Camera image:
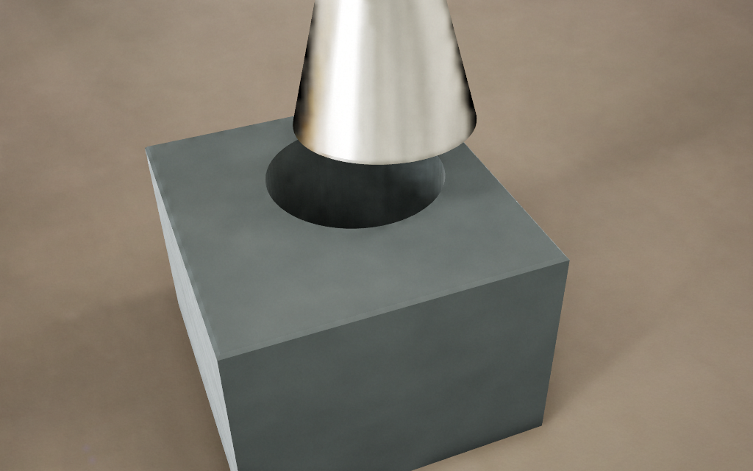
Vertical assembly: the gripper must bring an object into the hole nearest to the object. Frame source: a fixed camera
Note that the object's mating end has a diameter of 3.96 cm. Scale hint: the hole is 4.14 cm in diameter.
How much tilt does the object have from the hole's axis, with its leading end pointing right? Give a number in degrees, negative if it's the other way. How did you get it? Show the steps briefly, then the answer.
Leading end at (384, 121)
20 mm back along its center line: (381, 32)
If it were straight, that would be at (383, 35)
The difference has a component of 2.5 px left
At about 4.94 px/mm, that's 2.5 / 4.94 = 0.5 mm
Its top leans asin(0.5 / 20) = 1° that way, so its leading end points right
So: +1
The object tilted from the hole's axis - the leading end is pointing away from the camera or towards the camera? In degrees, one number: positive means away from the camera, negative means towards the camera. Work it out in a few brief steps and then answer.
Leading end at (384, 121)
20 mm back along its center line: (381, 32)
If it were straight, that would be at (383, 35)
The difference has a component of 4.0 px away from the camera
At about 2.16 px/mm, that's 4.0 / 2.16 = 1.9 mm
Its top leans asin(1.9 / 20) = 5° that way, so its leading end points towards the camera
So: -5
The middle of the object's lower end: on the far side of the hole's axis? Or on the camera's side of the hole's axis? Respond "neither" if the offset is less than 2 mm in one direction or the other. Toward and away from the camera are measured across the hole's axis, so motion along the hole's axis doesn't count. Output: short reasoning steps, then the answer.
Leading end at (384, 121), hole at (355, 173)
Gap along the axis ≈ 15.8 mm
Pushed straight in, it lands at (385, 181)
Its miss has a component of 8.8 px towards the camera
Scale that way ≈ 2.48 px/mm
Offset = 8.8 / 2.48 = 3.5 mm
So: camera's side
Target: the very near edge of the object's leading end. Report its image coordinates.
(386, 165)
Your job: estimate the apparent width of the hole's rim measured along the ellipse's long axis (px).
179 px
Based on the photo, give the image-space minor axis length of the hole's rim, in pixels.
101 px
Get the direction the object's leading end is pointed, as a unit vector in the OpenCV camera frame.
[0.04, 0.84, 0.55]
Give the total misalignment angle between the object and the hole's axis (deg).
6°
